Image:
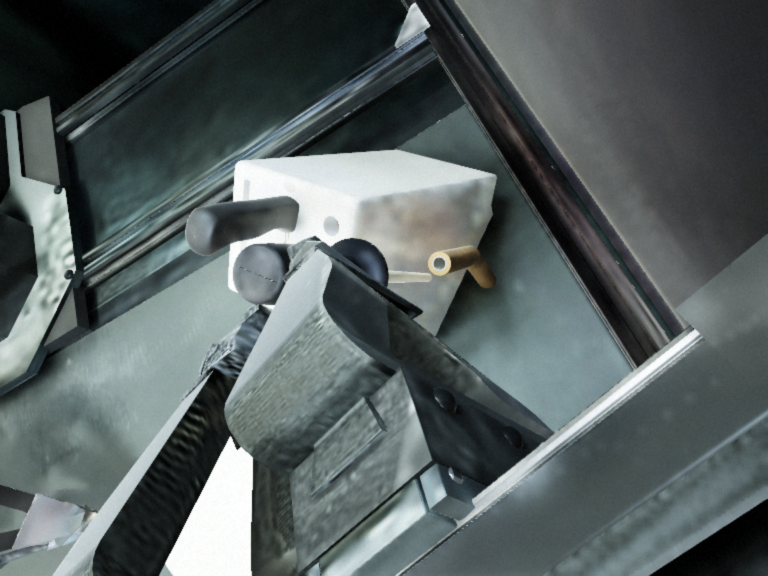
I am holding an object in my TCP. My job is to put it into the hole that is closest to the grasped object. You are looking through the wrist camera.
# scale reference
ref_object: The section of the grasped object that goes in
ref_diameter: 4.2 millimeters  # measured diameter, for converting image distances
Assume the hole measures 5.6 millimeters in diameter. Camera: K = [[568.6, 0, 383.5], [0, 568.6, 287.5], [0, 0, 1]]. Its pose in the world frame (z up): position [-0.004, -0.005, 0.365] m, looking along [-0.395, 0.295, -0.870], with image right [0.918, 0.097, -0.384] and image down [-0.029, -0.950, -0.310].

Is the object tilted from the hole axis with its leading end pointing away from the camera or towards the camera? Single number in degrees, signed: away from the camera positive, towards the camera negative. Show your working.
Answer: Leading end at x=428, y=277
50 mm back along its center line: x=387, y=276
If it were straight, that would be at x=385, y=291
The difference has a component of 5.5 px towards the camera
At about 2.52 px/mm, that's 5.5 / 2.52 = 2.2 mm
Its rear end leans asin(2.2 / 50) = 3° that way, so its leading end points away from the camera
Answer: +3

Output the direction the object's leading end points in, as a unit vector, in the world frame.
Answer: [-0.02, 0.32, -0.95]

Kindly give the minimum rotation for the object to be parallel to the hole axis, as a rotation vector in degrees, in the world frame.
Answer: [6, -1, 0]

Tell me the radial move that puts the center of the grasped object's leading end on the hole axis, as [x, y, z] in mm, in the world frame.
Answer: [4.4, 5.3, 2.4]

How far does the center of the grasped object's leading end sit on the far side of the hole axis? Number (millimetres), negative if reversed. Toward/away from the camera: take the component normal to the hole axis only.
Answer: +5.6

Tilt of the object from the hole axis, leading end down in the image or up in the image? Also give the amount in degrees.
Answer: down, 6°

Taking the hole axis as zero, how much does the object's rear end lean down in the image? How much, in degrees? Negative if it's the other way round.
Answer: -6

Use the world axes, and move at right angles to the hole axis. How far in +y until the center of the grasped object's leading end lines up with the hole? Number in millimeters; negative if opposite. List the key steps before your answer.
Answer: Move down in the image ≈ -4.7 mm, along [0.22, -0.89, -0.41]
Move away from the camera ≈ -5.6 mm, along [-0.97, -0.20, -0.09]
y: -4.7 × -0.89 + -5.6 × -0.2 = 5.3 mm
Answer: +5.3

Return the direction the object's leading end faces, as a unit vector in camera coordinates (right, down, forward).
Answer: [0.38, -0.01, 0.93]

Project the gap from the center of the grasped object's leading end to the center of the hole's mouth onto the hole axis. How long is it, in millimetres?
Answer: 2.6 mm

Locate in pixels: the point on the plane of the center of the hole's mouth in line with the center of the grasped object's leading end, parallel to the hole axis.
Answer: x=430, y=277
